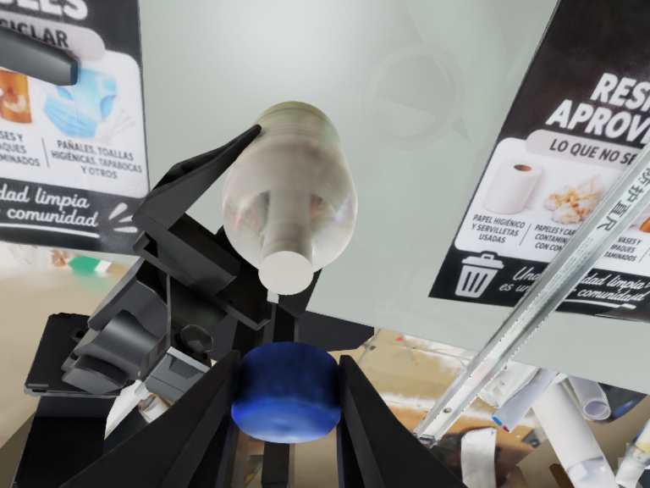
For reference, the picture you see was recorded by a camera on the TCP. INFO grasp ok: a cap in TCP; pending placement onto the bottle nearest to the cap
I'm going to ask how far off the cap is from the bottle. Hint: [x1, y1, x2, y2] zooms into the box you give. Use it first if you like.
[110, 80, 500, 470]
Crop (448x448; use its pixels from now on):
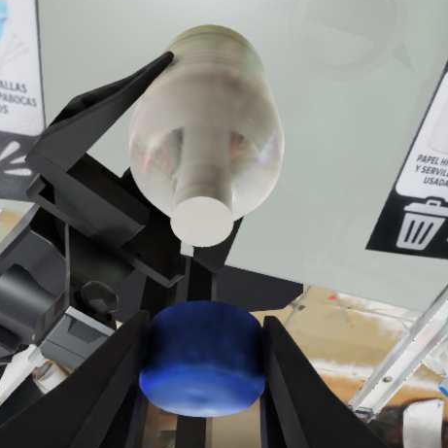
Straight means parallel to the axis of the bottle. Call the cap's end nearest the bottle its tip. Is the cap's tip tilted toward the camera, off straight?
Yes.
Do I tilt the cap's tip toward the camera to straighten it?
No.
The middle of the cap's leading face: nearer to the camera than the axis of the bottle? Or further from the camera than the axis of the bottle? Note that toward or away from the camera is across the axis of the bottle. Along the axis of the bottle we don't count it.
nearer
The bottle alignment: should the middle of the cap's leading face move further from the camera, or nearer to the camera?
further
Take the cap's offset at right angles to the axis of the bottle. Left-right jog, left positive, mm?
3.1 mm
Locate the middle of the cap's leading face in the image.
[206, 332]
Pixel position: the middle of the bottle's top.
[202, 222]
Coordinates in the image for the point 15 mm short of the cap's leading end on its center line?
[201, 394]
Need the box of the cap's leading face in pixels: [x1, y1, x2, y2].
[149, 300, 262, 360]
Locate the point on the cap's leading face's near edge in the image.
[208, 300]
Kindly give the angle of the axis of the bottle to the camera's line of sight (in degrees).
37 degrees
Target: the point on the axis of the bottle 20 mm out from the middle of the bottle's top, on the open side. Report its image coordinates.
[199, 257]
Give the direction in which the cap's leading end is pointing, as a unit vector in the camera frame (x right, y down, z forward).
[-0.01, -0.65, 0.76]
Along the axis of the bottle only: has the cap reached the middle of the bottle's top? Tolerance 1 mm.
no
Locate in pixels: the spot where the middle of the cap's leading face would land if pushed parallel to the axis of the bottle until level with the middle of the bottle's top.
[211, 200]
